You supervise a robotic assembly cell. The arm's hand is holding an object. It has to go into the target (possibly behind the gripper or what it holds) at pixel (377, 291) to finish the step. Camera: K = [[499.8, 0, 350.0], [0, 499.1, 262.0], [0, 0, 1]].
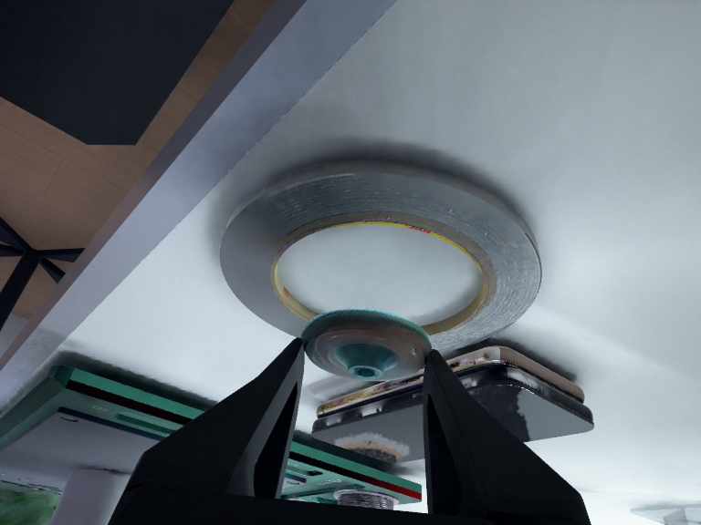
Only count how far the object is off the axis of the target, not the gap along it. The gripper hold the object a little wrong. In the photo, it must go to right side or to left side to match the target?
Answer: Right side

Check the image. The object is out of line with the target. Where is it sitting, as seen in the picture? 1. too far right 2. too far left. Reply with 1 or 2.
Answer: 2

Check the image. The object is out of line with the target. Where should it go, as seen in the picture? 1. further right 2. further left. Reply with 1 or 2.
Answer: 1

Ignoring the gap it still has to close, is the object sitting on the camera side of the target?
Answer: Yes
